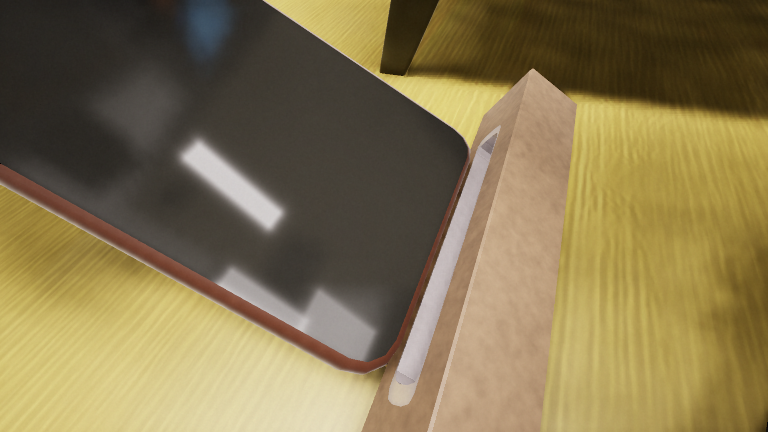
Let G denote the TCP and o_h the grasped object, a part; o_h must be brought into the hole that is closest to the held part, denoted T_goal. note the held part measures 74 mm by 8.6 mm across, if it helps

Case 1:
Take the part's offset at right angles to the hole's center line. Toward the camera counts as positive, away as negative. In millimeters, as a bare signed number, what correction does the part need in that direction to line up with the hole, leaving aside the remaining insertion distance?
1.2
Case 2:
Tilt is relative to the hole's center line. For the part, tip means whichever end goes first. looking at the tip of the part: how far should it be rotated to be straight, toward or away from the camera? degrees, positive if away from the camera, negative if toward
+3°
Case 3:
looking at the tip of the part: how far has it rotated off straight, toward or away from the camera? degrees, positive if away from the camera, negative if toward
-3°
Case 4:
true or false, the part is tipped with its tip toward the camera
true
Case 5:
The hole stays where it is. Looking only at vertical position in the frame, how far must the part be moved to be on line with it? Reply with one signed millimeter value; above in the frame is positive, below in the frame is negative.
+4.7 mm
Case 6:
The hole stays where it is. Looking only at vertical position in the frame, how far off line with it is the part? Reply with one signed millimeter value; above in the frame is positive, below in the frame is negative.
-4.7 mm
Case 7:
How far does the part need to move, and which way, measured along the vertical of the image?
4.7 mm toward the top
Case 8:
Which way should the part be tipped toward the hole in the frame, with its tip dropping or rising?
dropping
